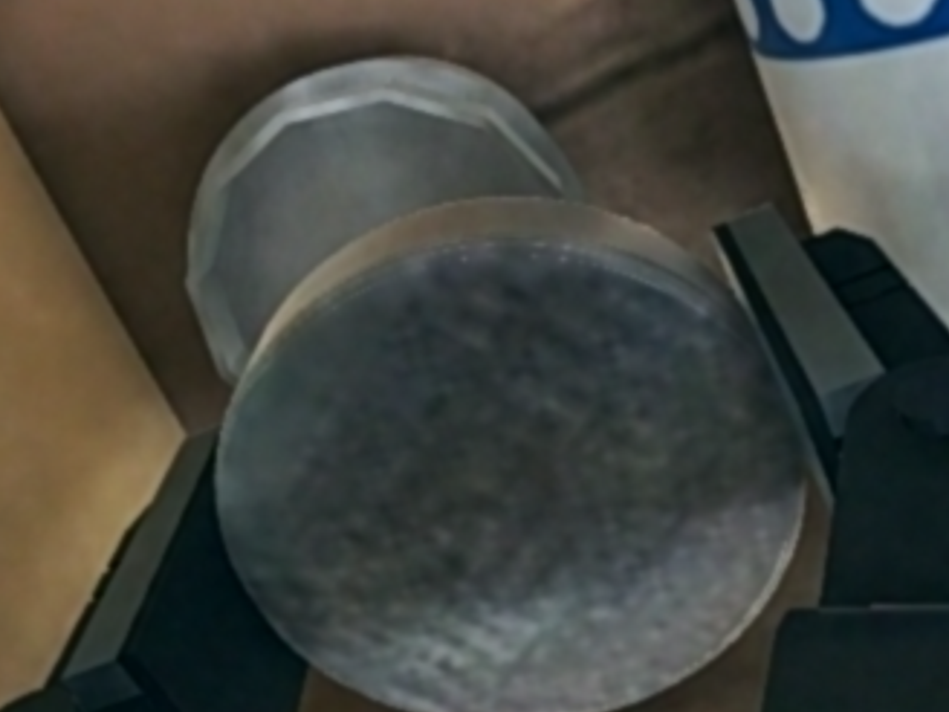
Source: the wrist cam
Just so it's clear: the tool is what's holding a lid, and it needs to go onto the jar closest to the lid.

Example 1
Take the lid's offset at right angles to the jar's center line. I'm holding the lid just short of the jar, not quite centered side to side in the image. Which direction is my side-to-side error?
Rightward.

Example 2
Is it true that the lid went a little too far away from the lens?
Yes

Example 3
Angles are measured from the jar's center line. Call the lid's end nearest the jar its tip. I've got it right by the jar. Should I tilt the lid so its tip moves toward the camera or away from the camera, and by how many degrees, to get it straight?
Tip away from the camera, 5°

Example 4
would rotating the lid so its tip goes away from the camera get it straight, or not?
yes

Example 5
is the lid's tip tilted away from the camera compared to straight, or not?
no
